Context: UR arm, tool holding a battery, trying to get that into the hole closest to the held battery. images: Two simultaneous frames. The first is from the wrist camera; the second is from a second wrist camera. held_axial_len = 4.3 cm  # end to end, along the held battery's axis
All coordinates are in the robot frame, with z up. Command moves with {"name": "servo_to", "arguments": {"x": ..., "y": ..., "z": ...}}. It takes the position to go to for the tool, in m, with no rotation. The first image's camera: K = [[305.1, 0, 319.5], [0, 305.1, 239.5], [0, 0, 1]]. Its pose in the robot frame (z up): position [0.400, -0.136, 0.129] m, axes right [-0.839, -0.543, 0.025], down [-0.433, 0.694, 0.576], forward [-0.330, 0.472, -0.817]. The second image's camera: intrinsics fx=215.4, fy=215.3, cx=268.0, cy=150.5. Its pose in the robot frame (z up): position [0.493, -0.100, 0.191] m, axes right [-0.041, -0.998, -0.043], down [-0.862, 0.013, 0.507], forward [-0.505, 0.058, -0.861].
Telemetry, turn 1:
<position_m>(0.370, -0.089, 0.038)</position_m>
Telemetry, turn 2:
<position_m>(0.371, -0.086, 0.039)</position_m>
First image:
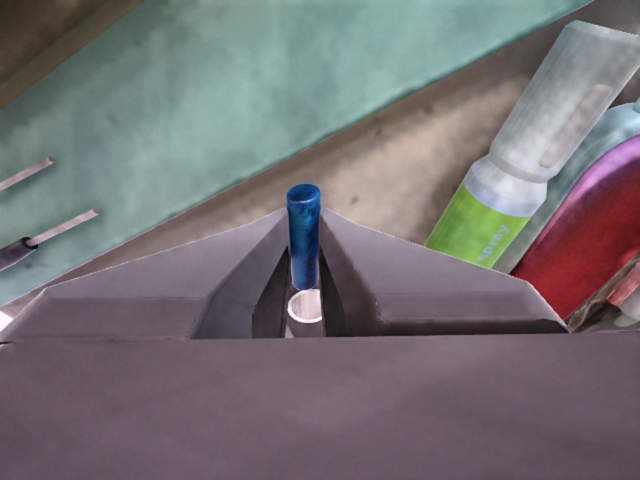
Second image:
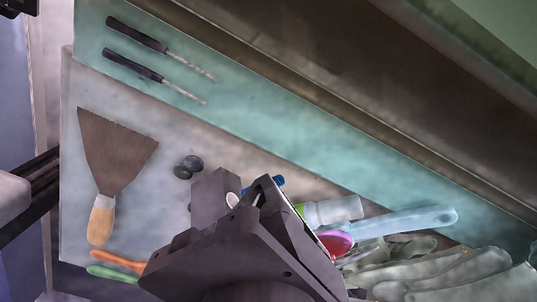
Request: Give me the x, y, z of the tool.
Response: (0.371, -0.086, 0.039)

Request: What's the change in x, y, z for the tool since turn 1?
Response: (0.001, 0.003, 0.001)

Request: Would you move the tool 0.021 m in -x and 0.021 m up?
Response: {"name": "servo_to", "arguments": {"x": 0.350, "y": -0.086, "z": 0.060}}
